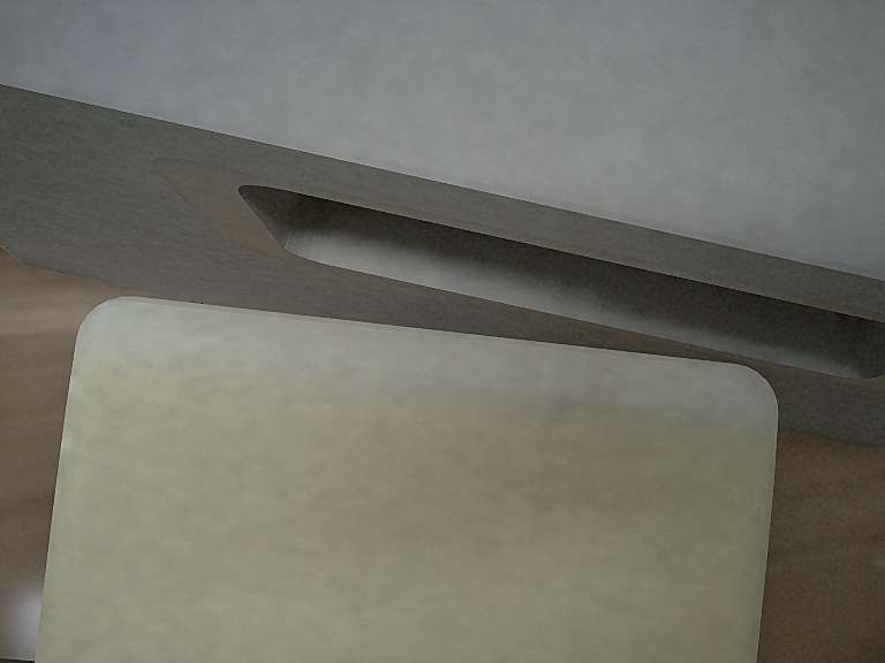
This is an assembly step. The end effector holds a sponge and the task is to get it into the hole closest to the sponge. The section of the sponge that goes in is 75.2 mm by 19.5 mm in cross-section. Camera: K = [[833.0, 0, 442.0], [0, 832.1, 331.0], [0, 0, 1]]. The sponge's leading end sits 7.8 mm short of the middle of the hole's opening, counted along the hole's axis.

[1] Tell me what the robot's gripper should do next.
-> Swing the sponge's rear end 5° to the left and 12° nearer to the camera, pivoting on its leading end. Move the sponge 1.36 cm to the right and 0.10 cm further from the camera. Then slide it straight in.

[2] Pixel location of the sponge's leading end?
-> (452, 333)

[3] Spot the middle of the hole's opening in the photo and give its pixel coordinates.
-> (585, 292)

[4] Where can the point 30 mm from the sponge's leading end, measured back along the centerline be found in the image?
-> (422, 607)

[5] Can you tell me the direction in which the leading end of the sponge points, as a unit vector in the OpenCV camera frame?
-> [0.11, -0.99, 0.05]

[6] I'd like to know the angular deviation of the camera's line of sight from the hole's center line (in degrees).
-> 71°

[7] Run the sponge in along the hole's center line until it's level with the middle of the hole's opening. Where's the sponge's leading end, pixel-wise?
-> (466, 267)

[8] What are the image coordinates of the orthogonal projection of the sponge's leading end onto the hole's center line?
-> (574, 358)
